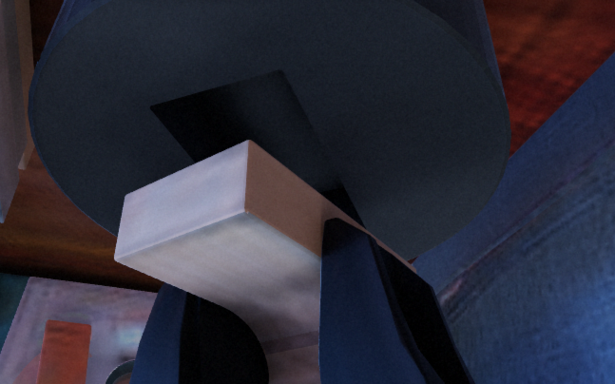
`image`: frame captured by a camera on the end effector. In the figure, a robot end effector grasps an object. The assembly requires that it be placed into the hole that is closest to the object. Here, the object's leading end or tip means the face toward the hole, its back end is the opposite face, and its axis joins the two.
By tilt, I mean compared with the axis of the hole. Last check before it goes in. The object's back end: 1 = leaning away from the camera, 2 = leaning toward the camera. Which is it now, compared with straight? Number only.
1
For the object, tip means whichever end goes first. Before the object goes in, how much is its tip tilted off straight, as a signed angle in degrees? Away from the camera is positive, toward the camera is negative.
-5°
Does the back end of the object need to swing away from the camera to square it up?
No
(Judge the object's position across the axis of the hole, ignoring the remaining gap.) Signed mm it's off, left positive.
-4 mm
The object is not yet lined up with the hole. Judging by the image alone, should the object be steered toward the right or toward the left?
Toward the left
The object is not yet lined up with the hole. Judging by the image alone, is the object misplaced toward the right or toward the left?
Toward the right
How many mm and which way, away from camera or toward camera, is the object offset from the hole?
11 mm toward the camera.
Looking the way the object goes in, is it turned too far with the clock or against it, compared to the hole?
Against it
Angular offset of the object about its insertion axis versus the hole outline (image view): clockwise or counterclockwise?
counterclockwise
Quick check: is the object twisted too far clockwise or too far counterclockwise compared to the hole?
counterclockwise
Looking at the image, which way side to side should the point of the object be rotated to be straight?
Right
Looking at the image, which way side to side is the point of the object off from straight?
Left
